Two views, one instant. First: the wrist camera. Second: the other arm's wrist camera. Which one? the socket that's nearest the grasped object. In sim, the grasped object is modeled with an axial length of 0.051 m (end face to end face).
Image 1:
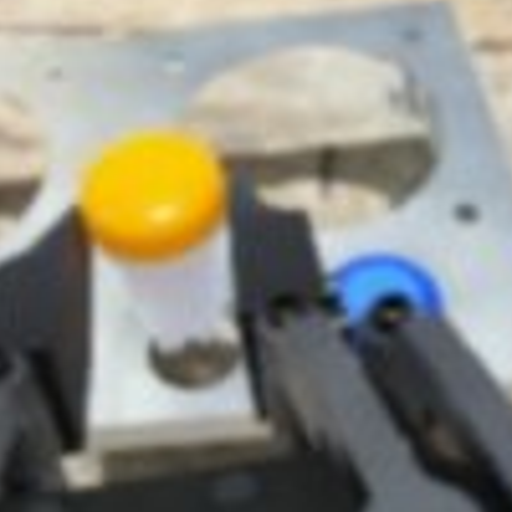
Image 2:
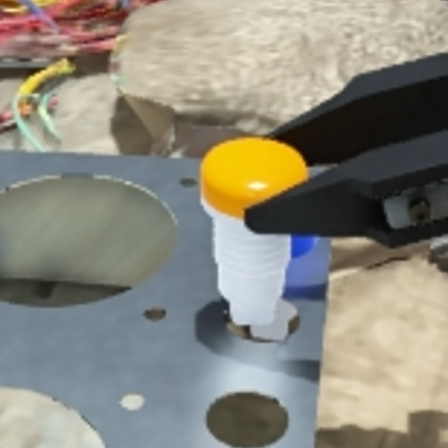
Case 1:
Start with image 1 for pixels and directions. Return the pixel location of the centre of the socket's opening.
[195, 348]

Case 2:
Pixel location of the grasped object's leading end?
[187, 329]

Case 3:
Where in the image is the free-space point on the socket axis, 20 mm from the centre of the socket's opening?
[183, 294]

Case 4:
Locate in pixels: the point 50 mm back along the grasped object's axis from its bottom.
[147, 173]

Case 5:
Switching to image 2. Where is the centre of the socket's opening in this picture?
[262, 317]

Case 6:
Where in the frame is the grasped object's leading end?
[250, 311]

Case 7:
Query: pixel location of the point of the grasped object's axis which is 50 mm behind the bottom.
[254, 158]

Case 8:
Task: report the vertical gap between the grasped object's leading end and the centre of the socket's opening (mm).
3 mm

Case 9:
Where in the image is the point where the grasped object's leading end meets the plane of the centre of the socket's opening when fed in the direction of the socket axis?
[250, 318]

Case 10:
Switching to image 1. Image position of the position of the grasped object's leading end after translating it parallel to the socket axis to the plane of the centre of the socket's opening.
[189, 337]

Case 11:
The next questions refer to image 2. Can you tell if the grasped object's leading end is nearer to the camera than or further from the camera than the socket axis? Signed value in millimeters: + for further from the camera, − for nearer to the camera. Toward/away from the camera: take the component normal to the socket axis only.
-1
